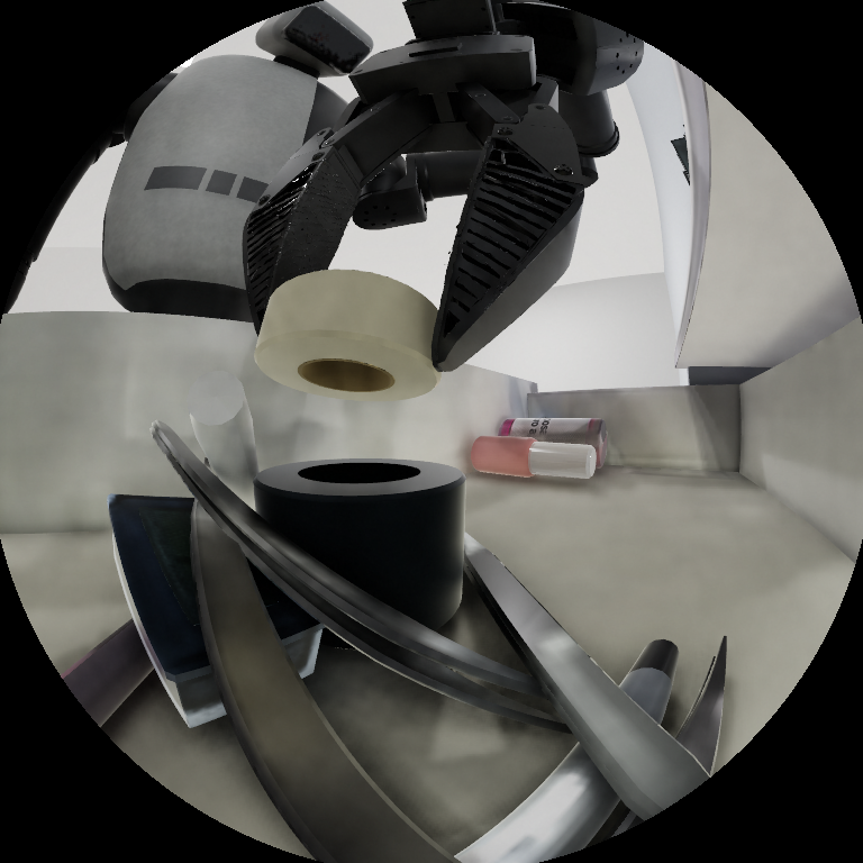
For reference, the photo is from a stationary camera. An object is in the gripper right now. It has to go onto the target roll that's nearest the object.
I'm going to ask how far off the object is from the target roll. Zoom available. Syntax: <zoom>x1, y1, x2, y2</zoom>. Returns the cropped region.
<zoom>160, 260, 540, 640</zoom>
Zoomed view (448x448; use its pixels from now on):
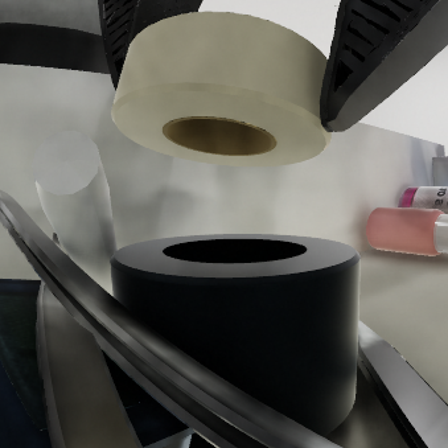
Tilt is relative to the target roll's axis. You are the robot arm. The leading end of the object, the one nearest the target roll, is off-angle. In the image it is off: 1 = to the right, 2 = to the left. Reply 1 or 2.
2
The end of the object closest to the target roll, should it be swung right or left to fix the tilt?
It should be swung right.
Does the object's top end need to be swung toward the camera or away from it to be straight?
The top end needs to be swung toward the camera.
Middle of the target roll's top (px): [234, 248]
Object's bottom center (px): [219, 139]
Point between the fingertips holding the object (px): [211, 125]
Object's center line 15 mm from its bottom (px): [228, 77]
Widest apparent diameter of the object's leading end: 221 px
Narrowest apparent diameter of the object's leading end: 74 px
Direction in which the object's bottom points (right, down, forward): [-0.06, 0.98, -0.17]
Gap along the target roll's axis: 24 mm
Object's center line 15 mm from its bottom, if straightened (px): [222, 72]
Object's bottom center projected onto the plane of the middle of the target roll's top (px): [219, 249]
